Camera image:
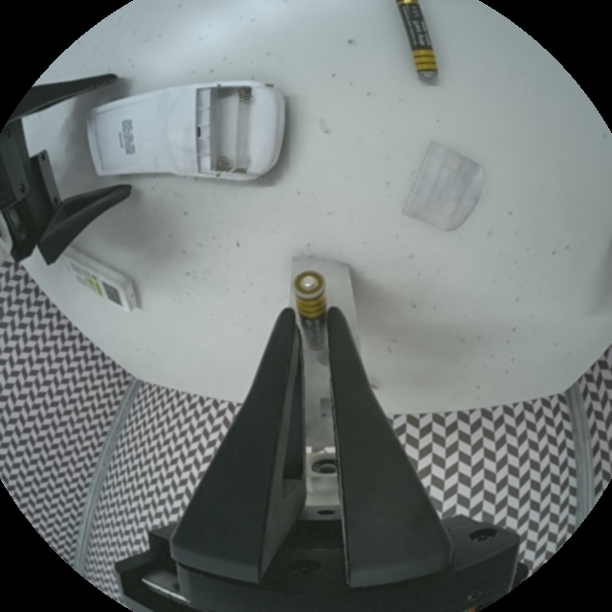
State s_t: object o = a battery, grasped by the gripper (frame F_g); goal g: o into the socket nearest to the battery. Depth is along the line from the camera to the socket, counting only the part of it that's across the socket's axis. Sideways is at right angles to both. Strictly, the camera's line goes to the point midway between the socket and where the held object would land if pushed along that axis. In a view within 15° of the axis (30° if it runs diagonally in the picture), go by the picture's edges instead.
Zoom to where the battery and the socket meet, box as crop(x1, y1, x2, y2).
crop(250, 260, 380, 390)
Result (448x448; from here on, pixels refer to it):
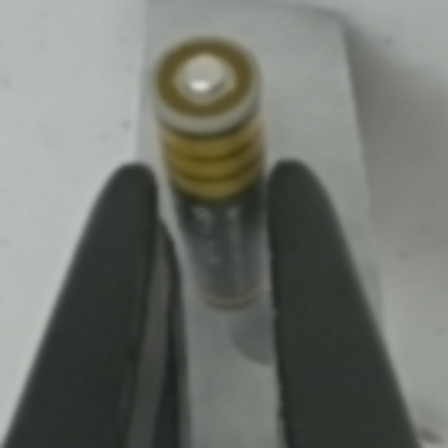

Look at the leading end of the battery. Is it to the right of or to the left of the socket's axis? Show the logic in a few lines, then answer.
Leading end at x=230, y=279, socket at x=270, y=327
Gap along the axis ≈ 8.6 mm
Pushed straight in, it lands at x=219, y=311
Its miss has a component of 53.3 px to the left
Scale that way ≈ 7.22 px/mm
Offset = 53.3 / 7.22 = 7.4 mm
Answer: Left

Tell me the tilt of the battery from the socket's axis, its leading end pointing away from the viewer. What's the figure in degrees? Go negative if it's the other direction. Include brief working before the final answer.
Leading end at x=230, y=279
30 mm back along its center line: x=214, y=155
If it were straight, that would be at x=281, y=125
The difference has a component of 44.7 px toward the viewer
At about 7.39 px/mm, that's 44.7 / 7.39 = 6.0 mm
Its tail end leans asin(6.0 / 30) = 12° that way, so its leading end points away from the viewer
Answer: 12

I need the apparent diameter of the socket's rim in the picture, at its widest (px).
87 px

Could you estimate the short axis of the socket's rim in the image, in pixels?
74 px

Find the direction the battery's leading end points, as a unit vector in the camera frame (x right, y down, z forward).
[0.09, 0.53, 0.84]

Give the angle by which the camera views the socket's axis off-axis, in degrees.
31°
